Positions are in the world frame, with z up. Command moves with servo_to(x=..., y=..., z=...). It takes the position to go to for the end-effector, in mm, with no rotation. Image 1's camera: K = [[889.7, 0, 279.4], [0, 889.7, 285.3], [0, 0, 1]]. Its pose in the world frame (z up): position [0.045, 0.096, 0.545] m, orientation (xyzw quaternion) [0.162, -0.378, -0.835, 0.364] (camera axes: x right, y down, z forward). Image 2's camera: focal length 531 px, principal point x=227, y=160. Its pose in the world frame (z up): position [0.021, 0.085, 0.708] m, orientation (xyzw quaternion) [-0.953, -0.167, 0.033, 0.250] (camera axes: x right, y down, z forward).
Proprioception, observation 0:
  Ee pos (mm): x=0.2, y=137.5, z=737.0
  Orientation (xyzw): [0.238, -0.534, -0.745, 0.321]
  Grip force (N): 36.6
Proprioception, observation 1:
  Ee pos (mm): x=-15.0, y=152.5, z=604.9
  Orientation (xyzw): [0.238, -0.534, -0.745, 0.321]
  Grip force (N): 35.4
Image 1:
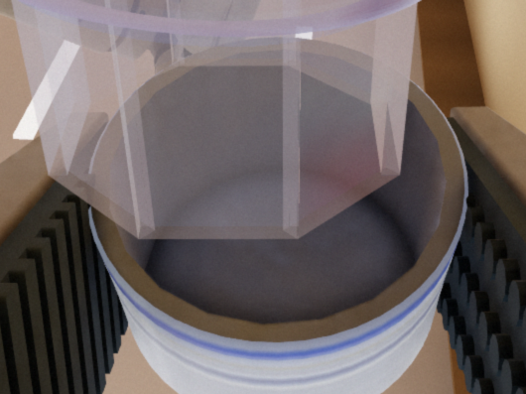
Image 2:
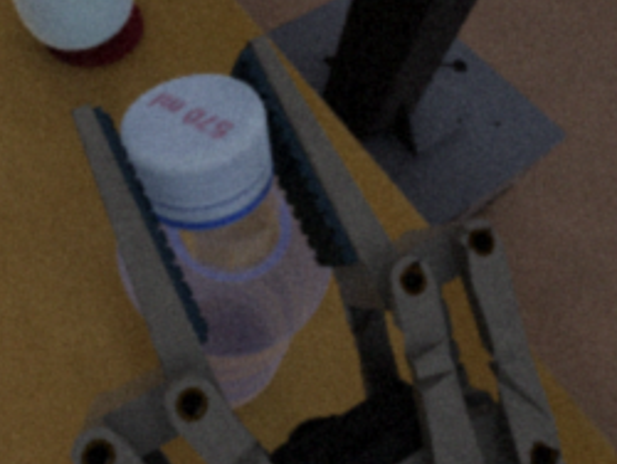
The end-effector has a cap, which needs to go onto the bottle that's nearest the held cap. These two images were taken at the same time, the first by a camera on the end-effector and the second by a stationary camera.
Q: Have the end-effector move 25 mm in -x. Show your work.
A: Now at x=-15.0, y=152.5, z=604.9
Move by x=-25.0, y=0.0, z=0.0
x: -15.0 - 25.0 = -40.0
y: 152.5 + 0.0 = 152.5
z: 604.9 + 0.0 = 604.9
=> servo_to(x=-40.0, y=152.5, z=604.9)
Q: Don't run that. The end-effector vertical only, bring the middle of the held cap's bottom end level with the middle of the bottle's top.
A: servo_to(x=-15.0, y=152.5, z=598.0)
